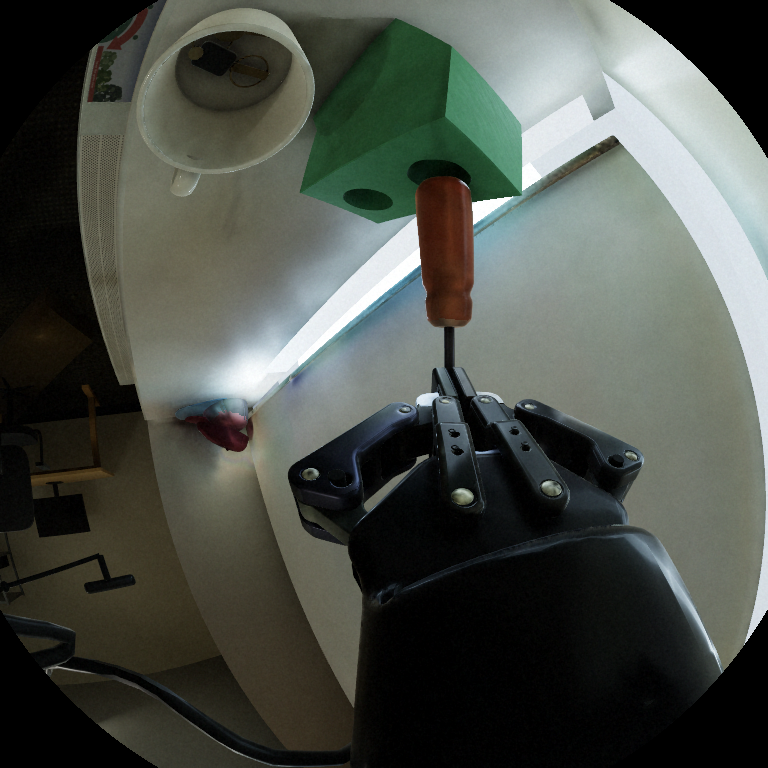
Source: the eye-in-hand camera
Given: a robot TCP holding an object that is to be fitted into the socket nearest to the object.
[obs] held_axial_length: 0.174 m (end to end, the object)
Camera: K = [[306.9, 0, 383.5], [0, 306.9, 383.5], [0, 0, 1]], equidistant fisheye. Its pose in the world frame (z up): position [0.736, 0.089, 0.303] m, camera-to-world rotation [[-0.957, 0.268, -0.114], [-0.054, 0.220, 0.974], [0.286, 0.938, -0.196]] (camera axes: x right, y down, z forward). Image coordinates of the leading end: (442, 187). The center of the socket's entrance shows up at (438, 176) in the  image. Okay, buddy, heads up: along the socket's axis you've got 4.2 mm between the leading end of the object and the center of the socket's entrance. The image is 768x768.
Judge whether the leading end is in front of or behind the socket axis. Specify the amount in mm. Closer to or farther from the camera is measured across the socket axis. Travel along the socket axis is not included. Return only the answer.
Behind, 5.5 mm

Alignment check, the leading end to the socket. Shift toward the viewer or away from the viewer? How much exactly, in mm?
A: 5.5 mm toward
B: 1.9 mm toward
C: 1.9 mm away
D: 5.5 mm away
A

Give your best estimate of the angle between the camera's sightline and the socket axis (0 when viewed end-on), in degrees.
58.1 deg

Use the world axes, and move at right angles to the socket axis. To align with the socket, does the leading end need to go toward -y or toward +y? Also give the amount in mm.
-y, 4.8 mm

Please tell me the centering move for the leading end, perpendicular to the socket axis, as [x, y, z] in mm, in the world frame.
[3.9, -4.8, 0.3]

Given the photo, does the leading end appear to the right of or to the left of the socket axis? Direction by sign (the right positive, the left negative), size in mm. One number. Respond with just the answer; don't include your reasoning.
2.8

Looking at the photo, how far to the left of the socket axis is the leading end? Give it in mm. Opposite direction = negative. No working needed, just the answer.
-2.8

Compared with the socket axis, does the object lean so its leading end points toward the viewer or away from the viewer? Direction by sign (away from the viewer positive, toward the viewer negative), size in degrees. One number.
0.9

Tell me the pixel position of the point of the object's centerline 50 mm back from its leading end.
(447, 263)

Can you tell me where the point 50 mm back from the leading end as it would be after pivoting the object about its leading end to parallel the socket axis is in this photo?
(433, 262)

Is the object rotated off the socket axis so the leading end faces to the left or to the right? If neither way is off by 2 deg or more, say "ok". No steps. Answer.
Left

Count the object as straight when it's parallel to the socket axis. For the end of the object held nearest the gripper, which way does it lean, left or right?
right

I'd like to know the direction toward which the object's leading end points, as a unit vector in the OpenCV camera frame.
[-0.01, -0.99, -0.11]

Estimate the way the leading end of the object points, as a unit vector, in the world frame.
[-0.24, -0.32, -0.92]

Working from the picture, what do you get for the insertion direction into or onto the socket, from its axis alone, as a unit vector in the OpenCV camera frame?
[0.14, -0.98, -0.14]

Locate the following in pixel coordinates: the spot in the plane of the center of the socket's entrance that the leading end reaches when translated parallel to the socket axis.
(443, 181)
